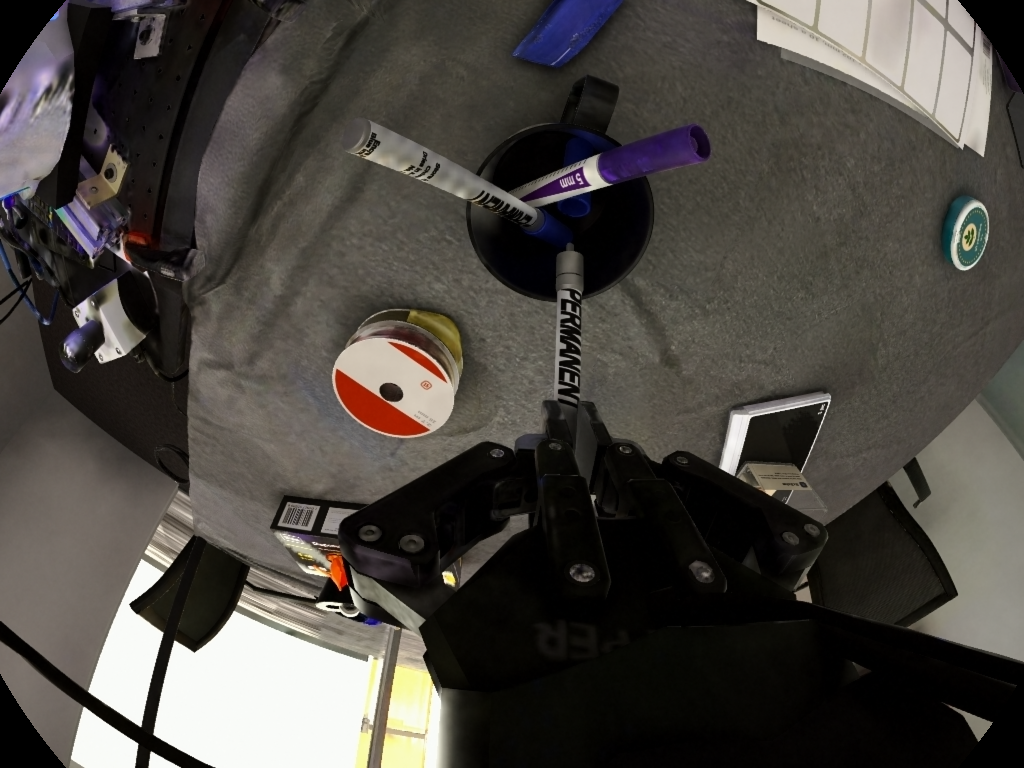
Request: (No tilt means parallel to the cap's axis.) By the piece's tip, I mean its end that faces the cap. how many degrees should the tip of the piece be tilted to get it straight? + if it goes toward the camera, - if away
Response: -2°
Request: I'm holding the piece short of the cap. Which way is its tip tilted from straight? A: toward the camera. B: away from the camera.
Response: A
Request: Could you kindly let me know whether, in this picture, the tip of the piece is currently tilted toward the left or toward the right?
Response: The tip is tilted toward the left.
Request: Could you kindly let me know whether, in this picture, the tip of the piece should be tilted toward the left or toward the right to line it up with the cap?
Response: The tip should be tilted toward the right.
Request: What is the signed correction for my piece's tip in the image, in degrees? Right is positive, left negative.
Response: 5°
